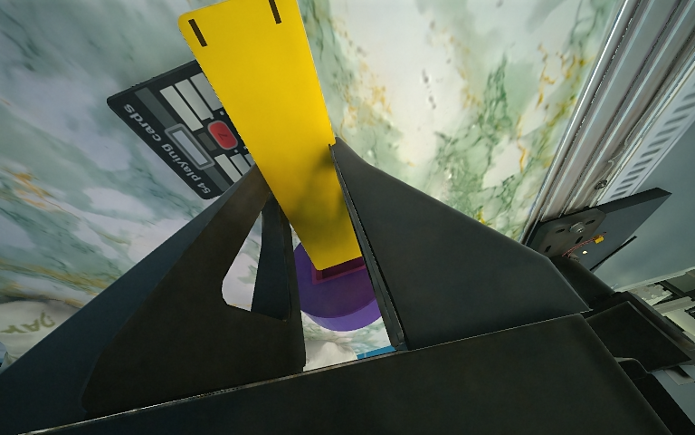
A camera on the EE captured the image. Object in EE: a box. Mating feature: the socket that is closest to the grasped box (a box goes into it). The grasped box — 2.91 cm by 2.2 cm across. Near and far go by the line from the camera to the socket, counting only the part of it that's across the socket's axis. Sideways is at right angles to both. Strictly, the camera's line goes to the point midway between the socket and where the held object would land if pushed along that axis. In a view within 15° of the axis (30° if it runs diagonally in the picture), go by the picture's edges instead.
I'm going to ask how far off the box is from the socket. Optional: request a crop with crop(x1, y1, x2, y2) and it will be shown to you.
crop(130, 90, 470, 430)
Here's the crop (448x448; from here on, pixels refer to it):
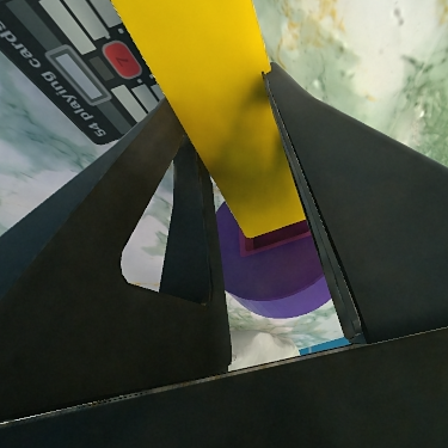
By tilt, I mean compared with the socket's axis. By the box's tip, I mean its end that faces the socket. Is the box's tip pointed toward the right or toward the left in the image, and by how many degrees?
Toward the left, 5°
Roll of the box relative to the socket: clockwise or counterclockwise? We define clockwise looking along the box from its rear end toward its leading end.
Counterclockwise
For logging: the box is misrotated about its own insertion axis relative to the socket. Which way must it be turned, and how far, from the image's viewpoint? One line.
clockwise 4 degrees
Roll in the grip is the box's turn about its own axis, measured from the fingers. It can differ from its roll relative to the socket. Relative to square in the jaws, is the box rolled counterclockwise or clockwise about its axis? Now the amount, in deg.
Counterclockwise, 6°
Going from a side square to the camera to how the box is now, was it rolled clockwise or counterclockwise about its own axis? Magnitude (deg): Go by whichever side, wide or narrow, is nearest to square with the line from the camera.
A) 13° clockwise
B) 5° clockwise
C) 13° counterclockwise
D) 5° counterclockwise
B
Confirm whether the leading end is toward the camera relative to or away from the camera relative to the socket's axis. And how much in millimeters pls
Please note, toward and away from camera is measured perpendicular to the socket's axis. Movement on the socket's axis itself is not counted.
Toward, 6.4 mm
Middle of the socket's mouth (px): (274, 220)
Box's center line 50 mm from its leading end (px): (235, 115)
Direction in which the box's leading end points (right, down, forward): [0.23, 0.73, 0.64]
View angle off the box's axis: 43°
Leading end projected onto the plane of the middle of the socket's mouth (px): (283, 227)
